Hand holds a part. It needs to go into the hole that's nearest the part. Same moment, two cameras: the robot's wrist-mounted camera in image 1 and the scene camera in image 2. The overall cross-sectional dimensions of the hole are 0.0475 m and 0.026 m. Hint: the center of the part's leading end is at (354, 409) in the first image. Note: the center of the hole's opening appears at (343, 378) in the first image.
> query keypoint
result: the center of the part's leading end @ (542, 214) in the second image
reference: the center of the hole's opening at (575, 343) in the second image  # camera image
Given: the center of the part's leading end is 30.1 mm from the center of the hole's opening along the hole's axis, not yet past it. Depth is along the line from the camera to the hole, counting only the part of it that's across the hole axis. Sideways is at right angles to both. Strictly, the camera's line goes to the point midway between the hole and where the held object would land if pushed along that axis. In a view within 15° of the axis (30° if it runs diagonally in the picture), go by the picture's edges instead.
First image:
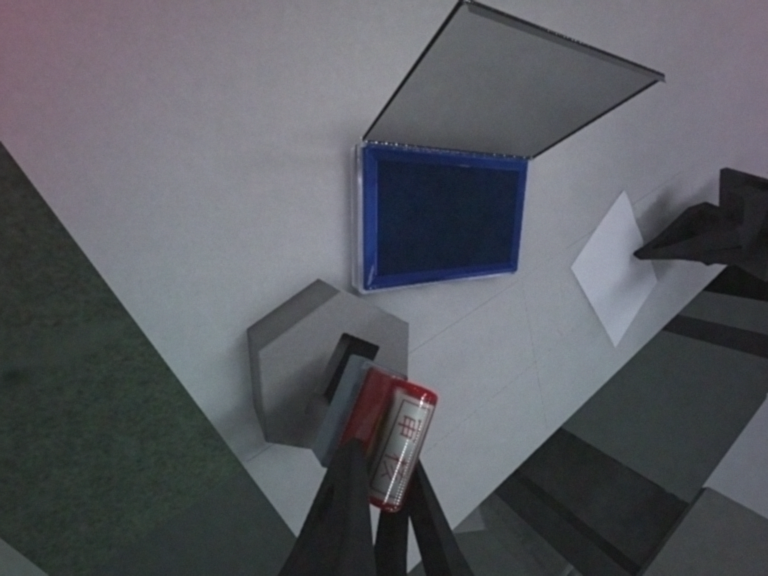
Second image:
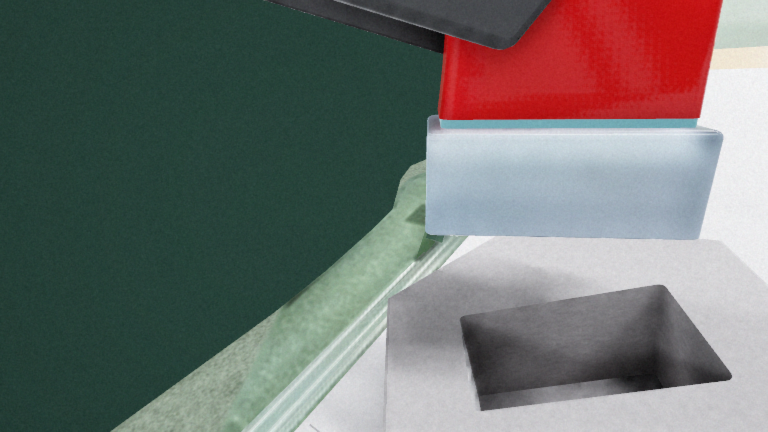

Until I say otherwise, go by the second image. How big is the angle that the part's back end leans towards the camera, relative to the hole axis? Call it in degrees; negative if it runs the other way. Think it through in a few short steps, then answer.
If it were straight, the part would be seen about 55° from end-on
It's seen about 71° from end-on
Its back end leans 71 - 55 = 16° further from the camera, so its leading end points nearer to the camera
So: -16

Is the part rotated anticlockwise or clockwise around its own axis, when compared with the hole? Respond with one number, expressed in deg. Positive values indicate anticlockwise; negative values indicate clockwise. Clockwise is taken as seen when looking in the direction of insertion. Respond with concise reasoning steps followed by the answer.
Across its leading end, its midline runs from (425, 212) to (665, 216)
Matched to the hole, that would run from (425, 214) to (664, 215)
So it's rolled about 2° clockwise
So: -2

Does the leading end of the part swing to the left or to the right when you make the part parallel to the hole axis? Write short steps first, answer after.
Leading end at (542, 214)
30 mm back along its center line: (561, 48)
If it were straight, that would be at (529, 58)
The difference has a component of 33.3 px to the right
At about 6.6 px/mm, that's 33.3 / 6.6 = 5.0 mm
Its back end leans asin(5.0 / 30) = 10° that way, so its leading end points to the left
So: Right

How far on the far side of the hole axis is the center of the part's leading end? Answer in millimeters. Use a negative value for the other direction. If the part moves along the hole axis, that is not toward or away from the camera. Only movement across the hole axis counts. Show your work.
The second image: leading end at (542, 214), hole at (575, 343)
The first image: leading end at (354, 409), hole at (343, 378)
Let g be the gap along the axis, d the offset away from the second image's camera, and s the offset to the right in the second image
s ≈ -4.5 mm
In the second image it looks 23.6 mm out along the axis: 0.64 g + 0.76 d + 0.03 s = 23.6
In the first image it looks 13.7 mm out along the axis: 0.58 g - 0.8 d - 0.16 s = 13.7
Solving: g = 30.3 mm, d = 5.7 mm
So: 5.7
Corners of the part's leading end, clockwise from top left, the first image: (351, 353), (393, 371), (357, 465), (310, 451)
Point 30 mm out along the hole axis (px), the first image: (368, 406)
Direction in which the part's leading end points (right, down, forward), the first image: [-0.40, 0.09, 0.91]
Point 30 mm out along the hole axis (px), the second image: (569, 231)
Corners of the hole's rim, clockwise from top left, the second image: (458, 316), (663, 283), (735, 379), (473, 412)
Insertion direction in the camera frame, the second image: [0.26, 0.82, 0.51]
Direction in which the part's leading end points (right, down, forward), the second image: [0.02, 0.94, 0.34]
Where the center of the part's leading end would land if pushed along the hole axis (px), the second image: (552, 322)
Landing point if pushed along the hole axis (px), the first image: (330, 380)
